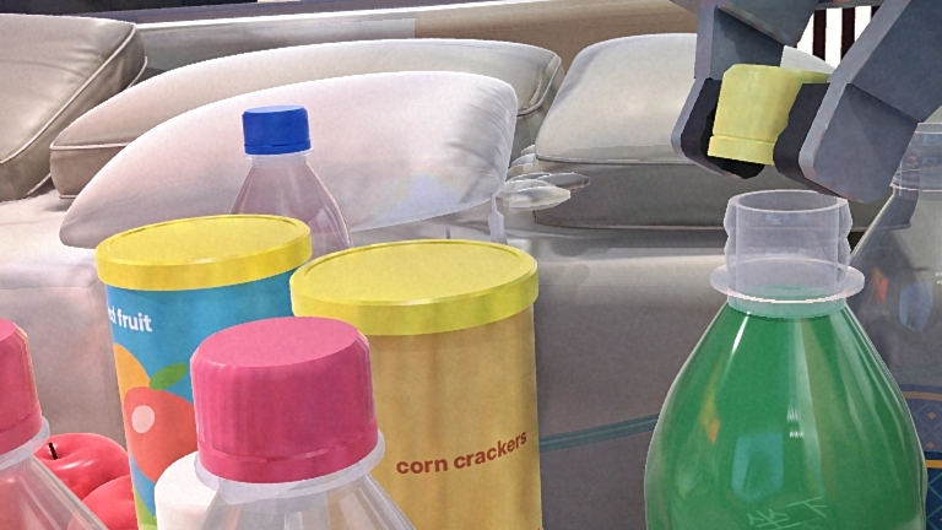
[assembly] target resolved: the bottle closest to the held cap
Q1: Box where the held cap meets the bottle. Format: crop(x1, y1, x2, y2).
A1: crop(650, 20, 880, 250)
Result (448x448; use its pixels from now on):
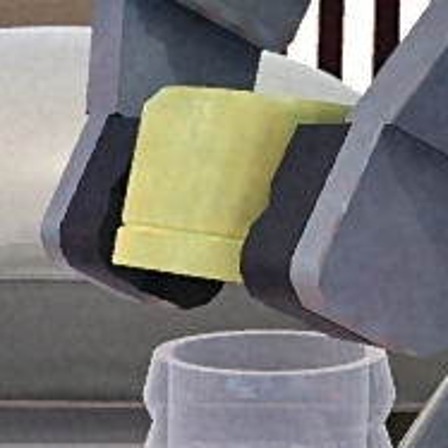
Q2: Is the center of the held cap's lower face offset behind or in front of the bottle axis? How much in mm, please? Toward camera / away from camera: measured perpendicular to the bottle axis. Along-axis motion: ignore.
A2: in front, 7.6 mm
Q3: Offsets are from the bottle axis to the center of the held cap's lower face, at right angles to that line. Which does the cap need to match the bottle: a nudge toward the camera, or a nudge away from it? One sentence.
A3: It needs a nudge away from the camera.
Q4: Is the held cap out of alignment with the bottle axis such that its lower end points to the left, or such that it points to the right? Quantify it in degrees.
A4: left, 9°
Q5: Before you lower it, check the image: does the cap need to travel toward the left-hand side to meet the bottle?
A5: No
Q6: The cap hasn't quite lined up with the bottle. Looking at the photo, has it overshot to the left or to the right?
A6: It has overshot to the left.
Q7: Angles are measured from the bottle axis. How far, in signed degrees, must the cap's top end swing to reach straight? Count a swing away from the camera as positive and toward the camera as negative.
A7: -10°
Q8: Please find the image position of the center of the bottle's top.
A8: (268, 351)
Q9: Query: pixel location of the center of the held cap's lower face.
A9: (256, 284)
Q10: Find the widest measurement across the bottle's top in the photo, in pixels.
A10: 235 px
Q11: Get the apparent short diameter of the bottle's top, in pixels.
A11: 45 px
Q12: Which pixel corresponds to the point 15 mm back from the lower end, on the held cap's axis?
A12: (282, 146)
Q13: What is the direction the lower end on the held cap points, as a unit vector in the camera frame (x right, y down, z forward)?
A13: [-0.15, 0.98, 0.13]
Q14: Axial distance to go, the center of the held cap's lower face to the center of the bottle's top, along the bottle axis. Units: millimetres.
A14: 9.0 mm
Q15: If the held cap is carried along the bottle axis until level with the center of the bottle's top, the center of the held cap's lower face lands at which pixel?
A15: (255, 365)
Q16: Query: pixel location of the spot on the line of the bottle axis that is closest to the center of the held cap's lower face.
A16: (269, 272)
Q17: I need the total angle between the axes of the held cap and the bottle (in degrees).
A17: 14°
